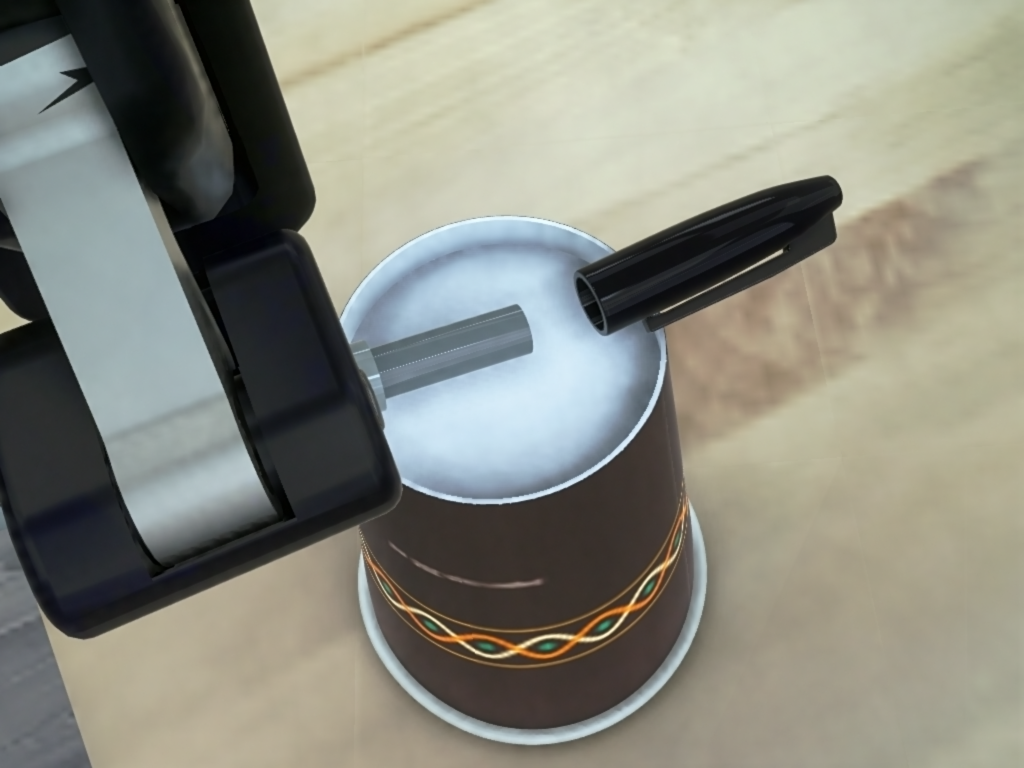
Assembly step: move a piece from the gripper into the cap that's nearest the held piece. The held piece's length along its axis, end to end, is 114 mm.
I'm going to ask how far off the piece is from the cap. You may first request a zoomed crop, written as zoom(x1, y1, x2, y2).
zoom(310, 180, 630, 500)
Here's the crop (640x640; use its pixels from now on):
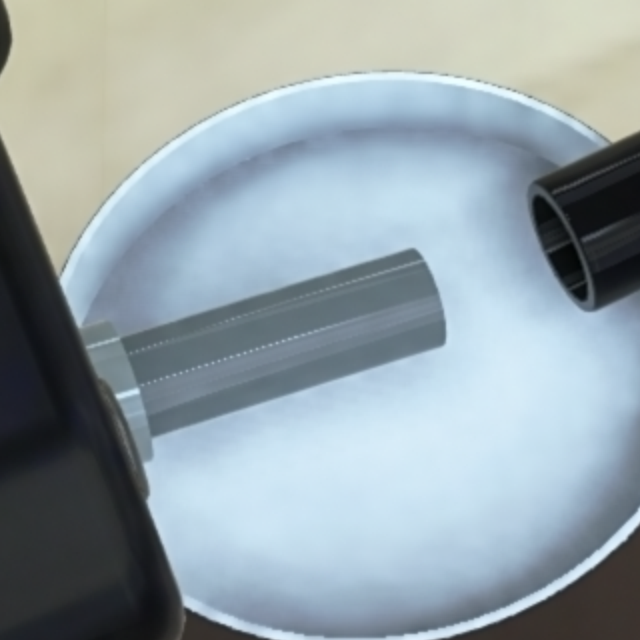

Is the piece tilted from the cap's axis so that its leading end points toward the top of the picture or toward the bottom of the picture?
Down

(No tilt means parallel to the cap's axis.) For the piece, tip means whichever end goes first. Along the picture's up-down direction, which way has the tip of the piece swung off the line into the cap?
Downward

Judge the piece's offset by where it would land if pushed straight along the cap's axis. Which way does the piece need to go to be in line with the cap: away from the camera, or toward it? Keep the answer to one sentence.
It needs to go away from the camera.

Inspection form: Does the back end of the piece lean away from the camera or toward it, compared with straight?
The back end leans 4° toward the camera.

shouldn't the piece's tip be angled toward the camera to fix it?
yes

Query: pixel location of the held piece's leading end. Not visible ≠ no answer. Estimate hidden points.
[425, 297]

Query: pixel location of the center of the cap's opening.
[560, 248]

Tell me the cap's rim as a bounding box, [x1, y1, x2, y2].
[532, 194, 588, 301]

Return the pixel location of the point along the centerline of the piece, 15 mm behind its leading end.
[261, 349]

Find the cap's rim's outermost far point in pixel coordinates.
[546, 254]

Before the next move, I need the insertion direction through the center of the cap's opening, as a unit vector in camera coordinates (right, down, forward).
[0.89, -0.42, 0.17]

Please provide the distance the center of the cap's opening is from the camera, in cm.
20.4 cm

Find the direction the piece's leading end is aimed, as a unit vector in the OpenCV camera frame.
[0.92, -0.30, 0.24]

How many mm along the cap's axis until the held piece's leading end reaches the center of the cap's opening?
13.4 mm

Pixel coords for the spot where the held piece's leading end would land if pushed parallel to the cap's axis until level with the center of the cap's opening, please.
[563, 233]

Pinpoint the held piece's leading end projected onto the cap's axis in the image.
[424, 311]

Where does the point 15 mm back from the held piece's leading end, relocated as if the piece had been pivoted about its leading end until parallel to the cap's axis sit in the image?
[268, 371]

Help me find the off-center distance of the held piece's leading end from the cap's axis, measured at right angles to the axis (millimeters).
3.2
